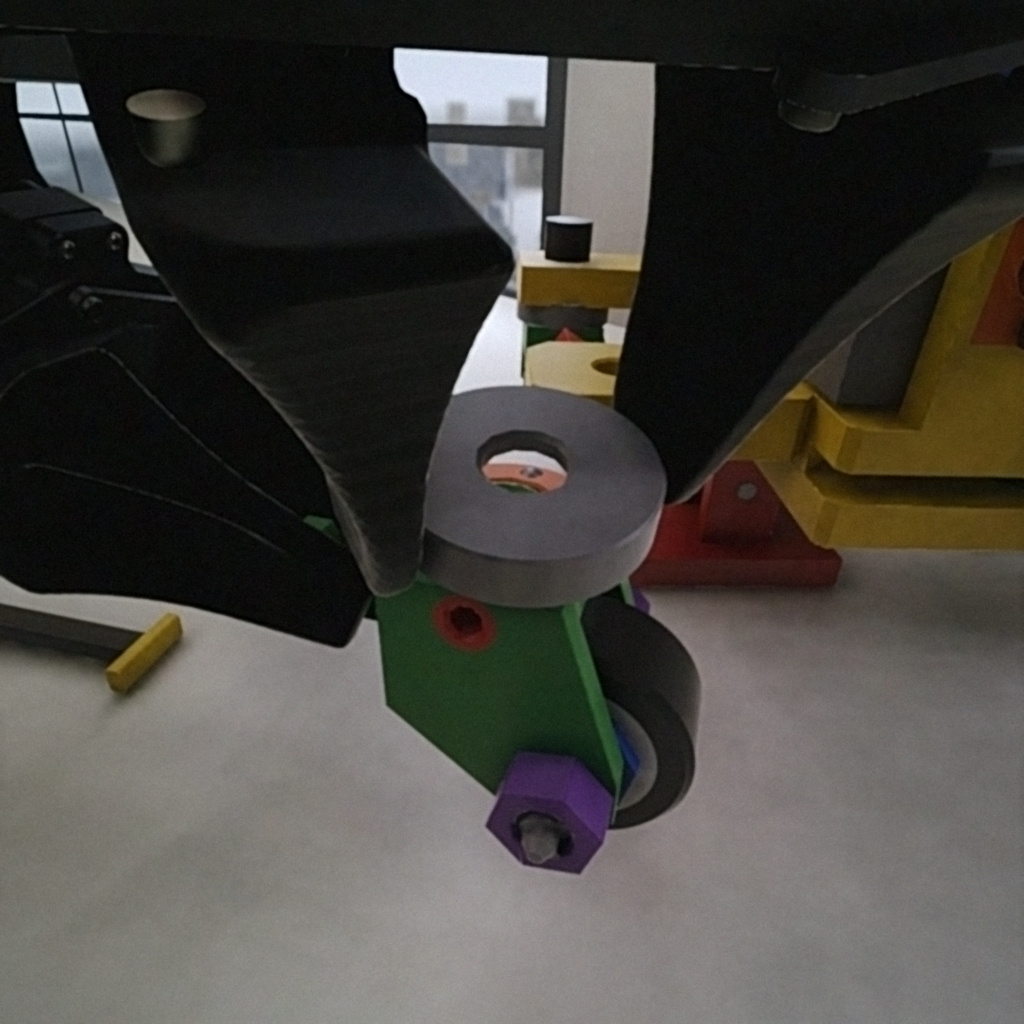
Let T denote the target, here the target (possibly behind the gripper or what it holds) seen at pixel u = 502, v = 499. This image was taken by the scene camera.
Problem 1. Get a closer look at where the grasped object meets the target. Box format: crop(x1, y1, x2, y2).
crop(260, 310, 780, 830)
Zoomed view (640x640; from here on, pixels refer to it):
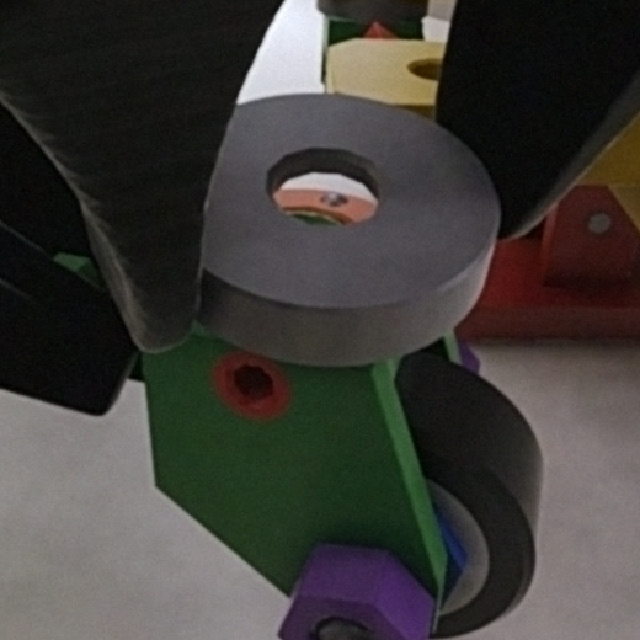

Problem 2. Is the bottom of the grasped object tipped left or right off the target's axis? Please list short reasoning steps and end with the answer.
Bottom at [322, 241]
10 mm back along its center line: [327, 187]
If it were straight, that would be at [324, 178]
The difference has a component of 2.8 px right
At about 7.29 px/mm, that's 2.8 / 7.29 = 0.4 mm
Its top leans asin(0.4 / 10) = 2° that way, so its bottom points left
Final answer: Left

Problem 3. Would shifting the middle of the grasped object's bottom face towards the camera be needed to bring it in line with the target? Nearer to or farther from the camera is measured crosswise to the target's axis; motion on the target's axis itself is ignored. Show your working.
Bottom at [322, 241], target at [298, 232]
Gap along the axis ≈ 8.7 mm
Pushed straight on, it lands at [320, 292]
Its miss has a component of 58.9 px towards the camera
Scale that way ≈ 3.19 px/mm
Offset = 58.9 / 3.19 = 18.5 mm
Final answer: No

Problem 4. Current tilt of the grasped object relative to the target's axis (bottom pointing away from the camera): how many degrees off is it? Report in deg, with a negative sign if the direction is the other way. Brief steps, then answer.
Bottom at [322, 241]
10 mm back along its center line: [327, 187]
If it were straight, that would be at [324, 178]
The difference has a component of 7.1 px towards the camera
At about 3.1 px/mm, that's 7.1 / 3.1 = 2.3 mm
Its top leans asin(2.3 / 10) = 13° that way, so its bottom points away from the camera
Final answer: 13
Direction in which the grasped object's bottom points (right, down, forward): [-0.06, 0.73, 0.68]
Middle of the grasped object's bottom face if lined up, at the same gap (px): [299, 185]
